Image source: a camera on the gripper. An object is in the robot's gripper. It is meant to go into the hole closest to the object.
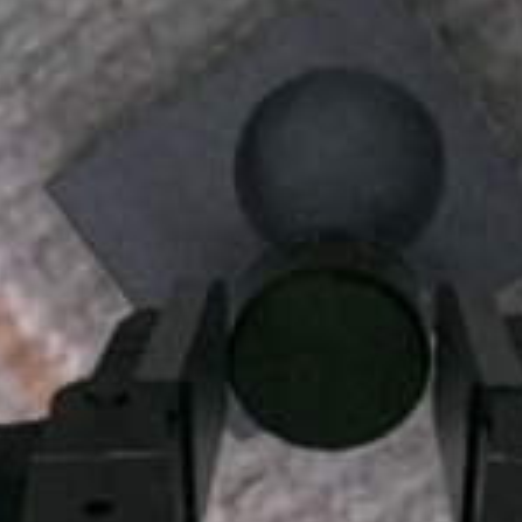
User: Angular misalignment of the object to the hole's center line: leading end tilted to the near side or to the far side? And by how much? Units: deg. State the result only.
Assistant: 0°

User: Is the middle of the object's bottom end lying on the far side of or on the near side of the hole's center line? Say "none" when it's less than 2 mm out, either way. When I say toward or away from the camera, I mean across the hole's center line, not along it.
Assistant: far side

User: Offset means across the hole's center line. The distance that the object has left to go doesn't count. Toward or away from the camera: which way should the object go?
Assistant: Toward the camera

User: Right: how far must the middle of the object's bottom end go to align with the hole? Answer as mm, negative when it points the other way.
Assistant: 0

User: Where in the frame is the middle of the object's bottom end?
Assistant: (330, 317)

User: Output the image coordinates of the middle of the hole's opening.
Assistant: (339, 171)

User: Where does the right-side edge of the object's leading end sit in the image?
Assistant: (429, 321)

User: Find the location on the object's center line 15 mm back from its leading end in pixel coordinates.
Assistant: (328, 357)

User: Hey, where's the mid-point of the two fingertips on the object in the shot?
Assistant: (330, 361)

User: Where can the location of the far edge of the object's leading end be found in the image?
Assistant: (325, 404)

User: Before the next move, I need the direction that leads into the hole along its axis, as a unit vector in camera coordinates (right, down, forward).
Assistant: [0.03, -0.20, 0.98]

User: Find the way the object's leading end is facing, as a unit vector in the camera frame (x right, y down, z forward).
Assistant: [0.02, -0.20, 0.98]

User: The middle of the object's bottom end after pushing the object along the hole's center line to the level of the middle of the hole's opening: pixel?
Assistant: (332, 280)
